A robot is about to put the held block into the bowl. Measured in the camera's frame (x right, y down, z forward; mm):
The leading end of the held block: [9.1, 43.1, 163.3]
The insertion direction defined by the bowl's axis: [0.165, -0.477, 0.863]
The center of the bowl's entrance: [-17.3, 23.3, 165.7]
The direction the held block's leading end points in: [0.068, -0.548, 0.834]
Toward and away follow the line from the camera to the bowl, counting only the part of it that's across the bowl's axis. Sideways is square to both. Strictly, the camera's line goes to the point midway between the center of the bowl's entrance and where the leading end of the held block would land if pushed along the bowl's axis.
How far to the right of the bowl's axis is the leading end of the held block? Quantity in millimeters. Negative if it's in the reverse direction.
+31

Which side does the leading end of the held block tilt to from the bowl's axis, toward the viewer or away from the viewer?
Toward

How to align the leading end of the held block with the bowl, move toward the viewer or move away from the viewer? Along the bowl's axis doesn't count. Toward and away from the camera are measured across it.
Toward

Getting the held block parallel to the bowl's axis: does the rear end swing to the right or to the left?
Left
